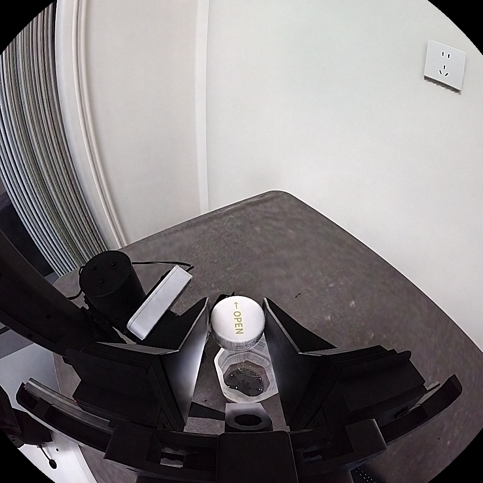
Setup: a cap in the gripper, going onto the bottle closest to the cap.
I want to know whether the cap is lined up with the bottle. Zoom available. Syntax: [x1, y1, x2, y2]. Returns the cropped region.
[170, 260, 310, 400]
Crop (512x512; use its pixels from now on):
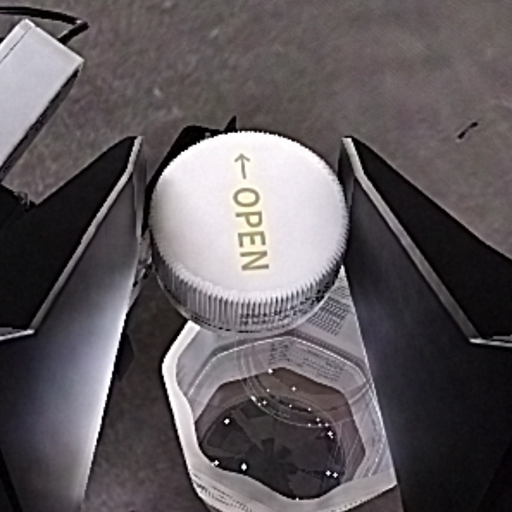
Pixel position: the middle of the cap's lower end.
[246, 254]
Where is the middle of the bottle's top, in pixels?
[322, 330]
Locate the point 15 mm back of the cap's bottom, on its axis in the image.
[250, 209]
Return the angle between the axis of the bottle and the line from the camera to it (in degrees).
18°
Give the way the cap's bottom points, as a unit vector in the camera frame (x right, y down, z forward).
[-0.06, 0.77, 0.64]
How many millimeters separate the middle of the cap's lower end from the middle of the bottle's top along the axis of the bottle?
17.3 mm
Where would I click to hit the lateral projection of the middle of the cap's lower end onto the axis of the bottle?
[333, 298]
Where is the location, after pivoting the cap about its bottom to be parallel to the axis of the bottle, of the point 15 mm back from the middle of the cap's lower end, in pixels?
[247, 215]
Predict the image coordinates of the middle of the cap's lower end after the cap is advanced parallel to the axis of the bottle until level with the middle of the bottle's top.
[244, 290]
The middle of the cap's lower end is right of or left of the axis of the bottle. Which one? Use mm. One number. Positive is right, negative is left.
-15.0
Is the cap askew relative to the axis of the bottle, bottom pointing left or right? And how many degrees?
Left, 1°
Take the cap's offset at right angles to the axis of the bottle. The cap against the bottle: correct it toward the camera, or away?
toward the camera
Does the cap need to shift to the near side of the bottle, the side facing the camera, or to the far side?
near
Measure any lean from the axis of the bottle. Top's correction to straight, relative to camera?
4° toward the camera.
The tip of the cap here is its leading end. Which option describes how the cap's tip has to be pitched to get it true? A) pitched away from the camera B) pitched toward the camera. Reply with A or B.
A
